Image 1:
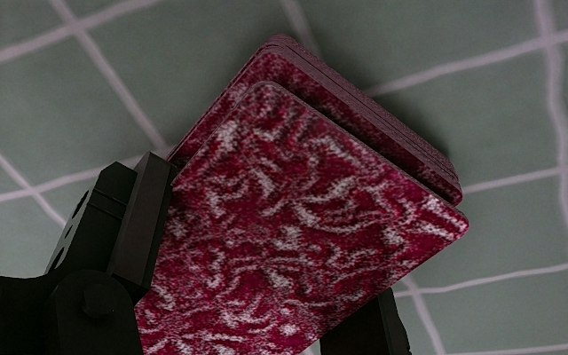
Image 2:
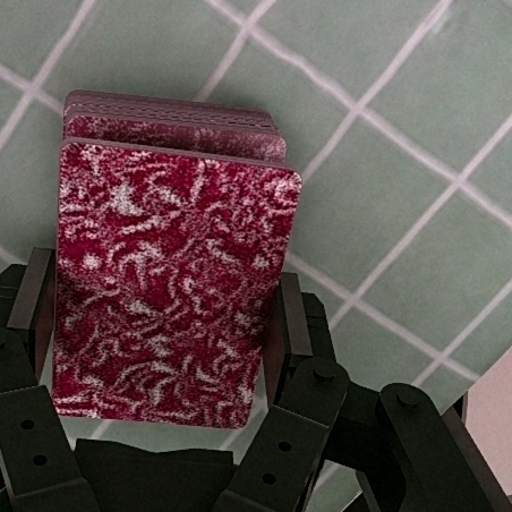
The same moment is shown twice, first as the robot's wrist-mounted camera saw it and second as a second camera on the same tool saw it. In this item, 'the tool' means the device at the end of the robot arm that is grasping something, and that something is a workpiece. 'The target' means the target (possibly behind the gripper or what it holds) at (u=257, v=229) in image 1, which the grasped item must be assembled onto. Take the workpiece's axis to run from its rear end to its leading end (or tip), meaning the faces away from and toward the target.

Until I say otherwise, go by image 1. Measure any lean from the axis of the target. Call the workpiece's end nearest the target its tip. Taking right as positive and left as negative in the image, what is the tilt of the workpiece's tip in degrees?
-7°
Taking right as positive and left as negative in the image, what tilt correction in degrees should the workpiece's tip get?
7°
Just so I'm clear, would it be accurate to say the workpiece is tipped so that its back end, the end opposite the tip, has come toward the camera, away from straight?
Yes
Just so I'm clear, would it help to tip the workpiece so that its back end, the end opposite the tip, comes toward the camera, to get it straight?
No
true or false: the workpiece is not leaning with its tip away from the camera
false
